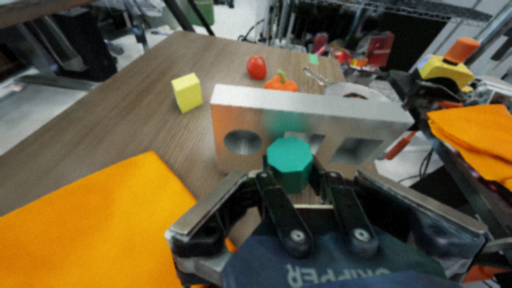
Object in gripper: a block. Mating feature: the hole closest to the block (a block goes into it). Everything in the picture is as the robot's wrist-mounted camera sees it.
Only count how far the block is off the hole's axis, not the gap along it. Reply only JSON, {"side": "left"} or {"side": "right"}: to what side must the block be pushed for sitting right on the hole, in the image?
{"side": "right"}

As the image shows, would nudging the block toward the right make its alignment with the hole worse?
No

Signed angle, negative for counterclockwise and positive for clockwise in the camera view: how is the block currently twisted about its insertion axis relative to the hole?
-16°

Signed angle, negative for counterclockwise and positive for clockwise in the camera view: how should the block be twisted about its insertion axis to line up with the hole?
16°
